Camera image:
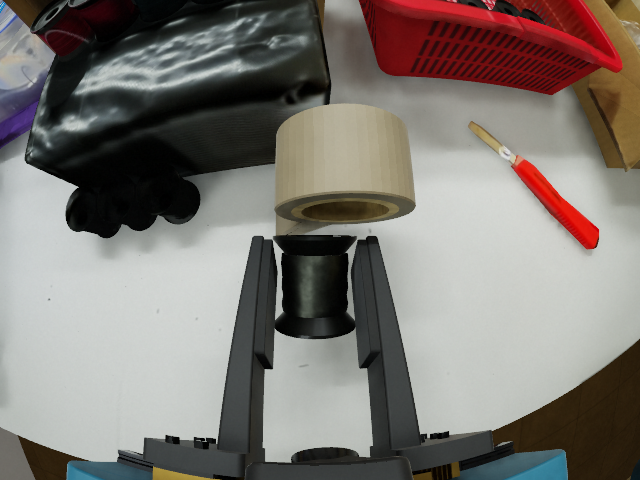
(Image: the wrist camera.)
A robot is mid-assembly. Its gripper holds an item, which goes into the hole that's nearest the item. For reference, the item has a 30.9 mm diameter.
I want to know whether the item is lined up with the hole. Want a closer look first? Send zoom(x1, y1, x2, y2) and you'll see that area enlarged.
zoom(180, 150, 450, 420)
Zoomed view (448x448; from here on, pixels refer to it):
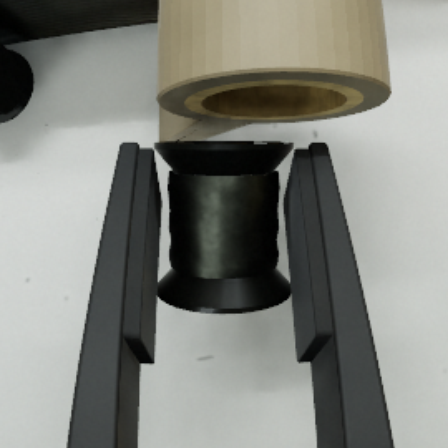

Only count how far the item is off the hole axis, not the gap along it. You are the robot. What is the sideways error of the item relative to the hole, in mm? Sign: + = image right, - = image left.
-11.3 mm

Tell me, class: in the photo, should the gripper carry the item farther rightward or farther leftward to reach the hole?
It should carry it farther rightward.

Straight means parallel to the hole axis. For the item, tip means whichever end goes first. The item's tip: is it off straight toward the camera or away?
Toward, by 9°.

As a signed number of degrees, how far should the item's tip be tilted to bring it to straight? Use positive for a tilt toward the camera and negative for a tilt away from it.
-9°

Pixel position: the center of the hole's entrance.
(274, 103)

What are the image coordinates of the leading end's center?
(223, 142)

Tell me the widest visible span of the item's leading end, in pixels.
140 px

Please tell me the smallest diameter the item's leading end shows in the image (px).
4 px

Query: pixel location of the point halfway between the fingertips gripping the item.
(223, 176)

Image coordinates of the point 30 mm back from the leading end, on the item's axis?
(223, 273)

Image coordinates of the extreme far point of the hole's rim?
(271, 117)

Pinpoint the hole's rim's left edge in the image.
(201, 105)

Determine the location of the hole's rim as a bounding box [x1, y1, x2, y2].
[201, 85, 346, 117]

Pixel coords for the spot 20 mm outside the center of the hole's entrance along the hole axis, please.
(276, 195)

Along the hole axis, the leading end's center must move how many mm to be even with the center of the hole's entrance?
7.8 mm

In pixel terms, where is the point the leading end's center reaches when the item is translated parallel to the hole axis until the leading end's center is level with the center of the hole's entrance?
(223, 107)
